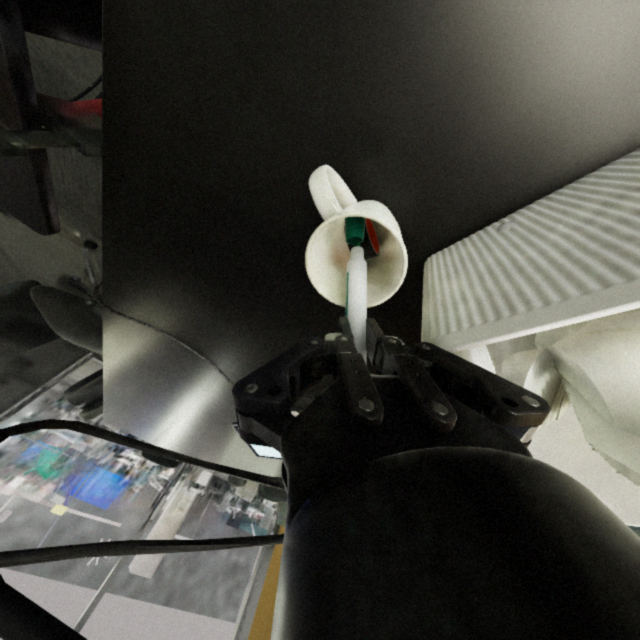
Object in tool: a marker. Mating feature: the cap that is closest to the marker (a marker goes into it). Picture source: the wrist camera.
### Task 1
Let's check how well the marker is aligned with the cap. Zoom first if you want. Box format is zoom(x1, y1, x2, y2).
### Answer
zoom(320, 210, 420, 310)
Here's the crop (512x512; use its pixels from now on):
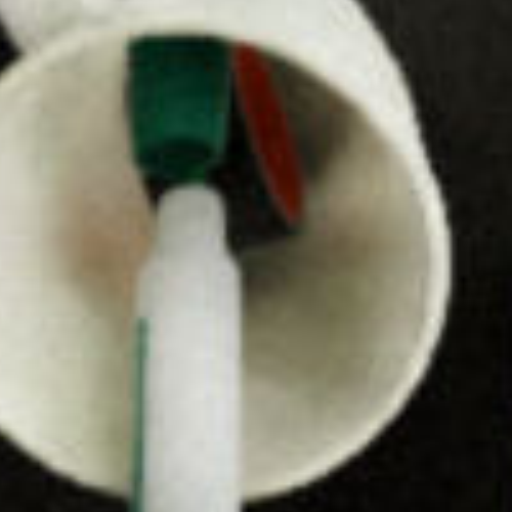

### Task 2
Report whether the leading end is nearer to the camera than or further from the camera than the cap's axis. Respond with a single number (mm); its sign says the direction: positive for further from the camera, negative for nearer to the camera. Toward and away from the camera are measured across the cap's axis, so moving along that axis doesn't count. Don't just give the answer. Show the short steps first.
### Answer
Leading end at (191, 166), cap at (177, 156)
Gap along the axis ≈ 3.0 mm
Pushed straight in, it lands at (191, 150)
Its miss has a component of 5.1 px nearer to the camera
Scale that way ≈ 2.8 px/mm
Offset = 5.1 / 2.8 = 1.8 mm
Final answer: -1.8

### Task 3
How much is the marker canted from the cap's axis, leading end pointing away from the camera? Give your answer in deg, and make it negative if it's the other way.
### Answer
+6

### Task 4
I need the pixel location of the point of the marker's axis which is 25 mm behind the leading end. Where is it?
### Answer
(188, 294)

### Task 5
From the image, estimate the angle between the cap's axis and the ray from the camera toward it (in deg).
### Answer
62 degrees

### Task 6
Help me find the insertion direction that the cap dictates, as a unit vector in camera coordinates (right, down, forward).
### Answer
[0.05, -0.99, 0.12]

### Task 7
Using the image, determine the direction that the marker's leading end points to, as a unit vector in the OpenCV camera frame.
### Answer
[0.06, -0.97, 0.22]

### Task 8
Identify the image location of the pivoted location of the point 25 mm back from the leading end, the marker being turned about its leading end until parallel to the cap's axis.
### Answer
(186, 300)
